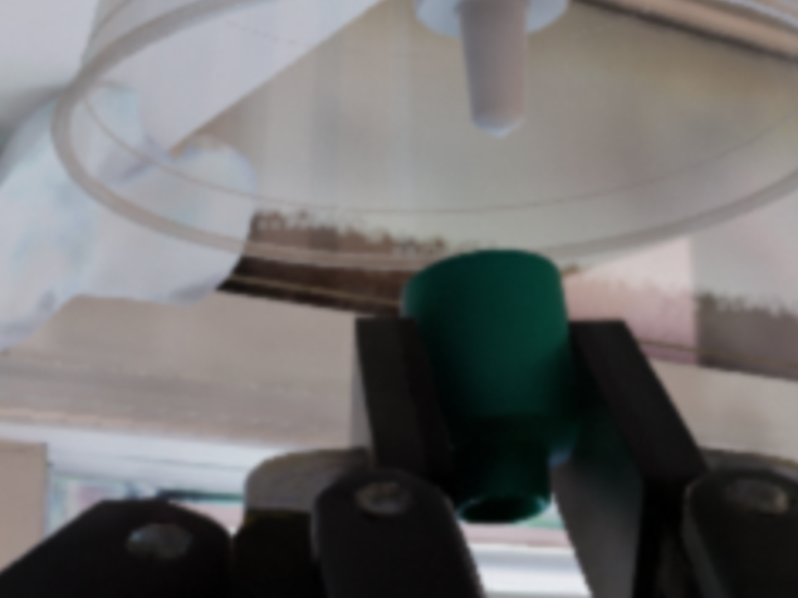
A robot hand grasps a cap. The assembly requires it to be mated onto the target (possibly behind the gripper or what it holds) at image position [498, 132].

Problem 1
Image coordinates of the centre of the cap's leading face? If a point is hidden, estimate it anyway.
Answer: [480, 283]

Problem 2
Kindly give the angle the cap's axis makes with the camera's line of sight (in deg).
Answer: 61

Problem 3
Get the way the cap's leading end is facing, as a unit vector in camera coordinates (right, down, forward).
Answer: [-0.02, -0.86, 0.52]

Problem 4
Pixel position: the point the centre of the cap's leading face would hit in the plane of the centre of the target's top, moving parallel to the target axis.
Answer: [473, 155]

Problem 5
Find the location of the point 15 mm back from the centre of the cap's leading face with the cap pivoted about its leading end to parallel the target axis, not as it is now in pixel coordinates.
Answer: [486, 413]

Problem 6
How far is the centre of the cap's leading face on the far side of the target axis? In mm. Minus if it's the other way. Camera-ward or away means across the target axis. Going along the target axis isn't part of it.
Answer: +7.0

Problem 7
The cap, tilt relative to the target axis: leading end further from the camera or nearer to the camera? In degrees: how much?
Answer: 13° further

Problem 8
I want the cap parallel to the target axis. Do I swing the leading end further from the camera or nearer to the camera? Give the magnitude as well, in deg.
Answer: 13° nearer

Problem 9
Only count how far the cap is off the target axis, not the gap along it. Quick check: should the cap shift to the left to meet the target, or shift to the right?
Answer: It should shift to the right.
